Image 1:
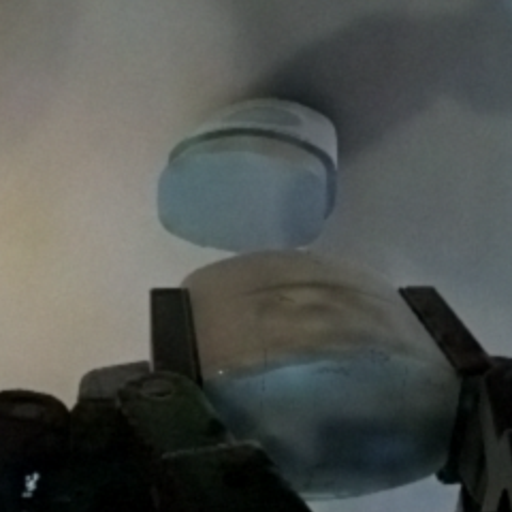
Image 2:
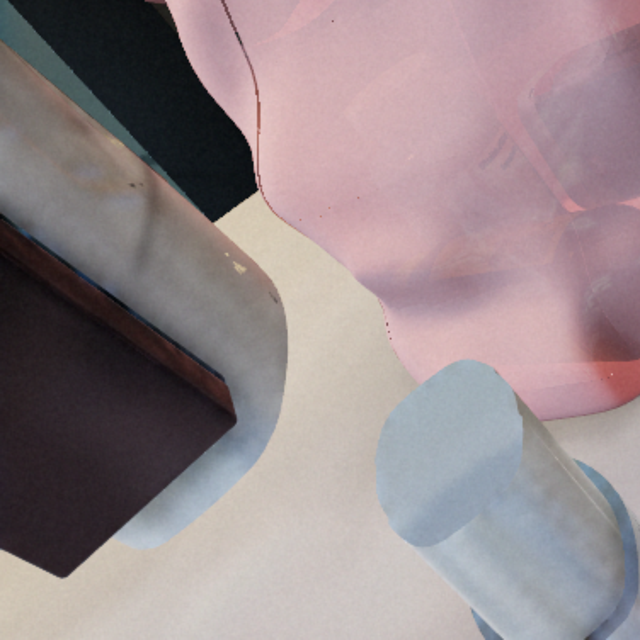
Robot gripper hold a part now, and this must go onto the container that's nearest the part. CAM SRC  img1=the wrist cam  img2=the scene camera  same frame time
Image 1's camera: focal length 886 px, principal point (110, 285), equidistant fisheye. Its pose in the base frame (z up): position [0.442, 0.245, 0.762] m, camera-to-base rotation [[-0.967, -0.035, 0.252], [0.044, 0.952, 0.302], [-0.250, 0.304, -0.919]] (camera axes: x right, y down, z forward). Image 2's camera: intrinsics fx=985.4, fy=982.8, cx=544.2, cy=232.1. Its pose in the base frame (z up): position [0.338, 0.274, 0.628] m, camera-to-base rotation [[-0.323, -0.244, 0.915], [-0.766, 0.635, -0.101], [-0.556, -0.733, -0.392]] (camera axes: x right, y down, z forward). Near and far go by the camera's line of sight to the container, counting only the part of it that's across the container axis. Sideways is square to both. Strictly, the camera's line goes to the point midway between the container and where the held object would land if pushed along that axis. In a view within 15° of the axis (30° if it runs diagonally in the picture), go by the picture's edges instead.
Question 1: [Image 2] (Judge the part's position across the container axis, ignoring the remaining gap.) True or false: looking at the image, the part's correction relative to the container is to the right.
True
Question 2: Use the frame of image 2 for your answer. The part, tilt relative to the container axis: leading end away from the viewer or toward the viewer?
Away
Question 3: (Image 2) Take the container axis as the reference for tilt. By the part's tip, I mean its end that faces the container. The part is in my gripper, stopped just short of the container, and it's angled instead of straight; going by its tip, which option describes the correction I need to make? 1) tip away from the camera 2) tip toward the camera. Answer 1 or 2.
2
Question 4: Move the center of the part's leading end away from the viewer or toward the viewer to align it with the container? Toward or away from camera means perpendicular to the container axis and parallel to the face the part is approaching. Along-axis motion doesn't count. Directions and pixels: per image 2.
Away
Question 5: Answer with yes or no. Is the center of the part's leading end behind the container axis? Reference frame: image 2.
No
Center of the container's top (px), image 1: (240, 203)
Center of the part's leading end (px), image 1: (287, 317)
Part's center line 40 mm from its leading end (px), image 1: (323, 415)
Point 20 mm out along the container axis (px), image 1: (230, 223)
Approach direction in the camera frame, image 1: [0.25, -0.30, 0.92]
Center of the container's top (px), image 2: (444, 441)
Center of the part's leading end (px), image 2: (186, 380)
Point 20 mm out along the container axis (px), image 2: (356, 346)
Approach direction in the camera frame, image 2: [0.56, 0.73, 0.39]
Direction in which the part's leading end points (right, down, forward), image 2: [0.52, 0.62, 0.58]
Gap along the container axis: 36 mm
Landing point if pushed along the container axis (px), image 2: (376, 563)
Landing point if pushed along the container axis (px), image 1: (296, 267)
